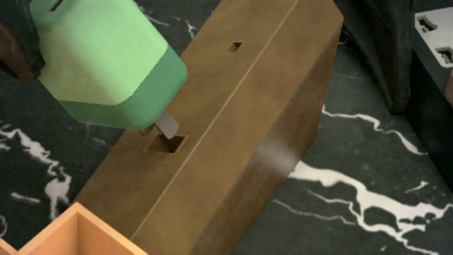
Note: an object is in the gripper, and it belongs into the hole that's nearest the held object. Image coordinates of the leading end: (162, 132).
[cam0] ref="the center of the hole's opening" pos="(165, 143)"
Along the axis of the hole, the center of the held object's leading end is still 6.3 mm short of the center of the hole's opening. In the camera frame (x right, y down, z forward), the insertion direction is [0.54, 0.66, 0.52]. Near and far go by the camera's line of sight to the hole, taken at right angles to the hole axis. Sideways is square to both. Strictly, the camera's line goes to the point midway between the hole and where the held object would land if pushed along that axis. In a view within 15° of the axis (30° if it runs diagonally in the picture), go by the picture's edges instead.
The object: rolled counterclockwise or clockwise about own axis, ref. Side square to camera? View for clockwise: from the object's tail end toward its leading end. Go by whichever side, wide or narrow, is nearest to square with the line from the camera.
counterclockwise

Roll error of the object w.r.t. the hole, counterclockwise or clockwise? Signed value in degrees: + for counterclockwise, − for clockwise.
-1

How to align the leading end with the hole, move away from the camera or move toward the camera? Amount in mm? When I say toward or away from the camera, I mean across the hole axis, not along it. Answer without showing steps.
away, 4.1 mm

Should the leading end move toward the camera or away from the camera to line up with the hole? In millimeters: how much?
away, 4.1 mm

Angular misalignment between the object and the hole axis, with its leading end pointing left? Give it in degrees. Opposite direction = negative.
1

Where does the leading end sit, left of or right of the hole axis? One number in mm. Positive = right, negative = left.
1.6

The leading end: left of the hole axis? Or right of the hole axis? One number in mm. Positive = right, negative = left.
1.6

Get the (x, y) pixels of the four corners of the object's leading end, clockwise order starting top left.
(154, 123), (181, 127), (170, 141), (143, 137)

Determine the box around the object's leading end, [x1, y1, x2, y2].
[143, 123, 181, 141]

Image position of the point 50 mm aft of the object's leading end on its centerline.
(68, 22)

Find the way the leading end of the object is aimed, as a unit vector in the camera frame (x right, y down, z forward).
[0.53, 0.66, 0.53]

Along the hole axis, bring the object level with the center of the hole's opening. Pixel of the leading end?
(173, 145)
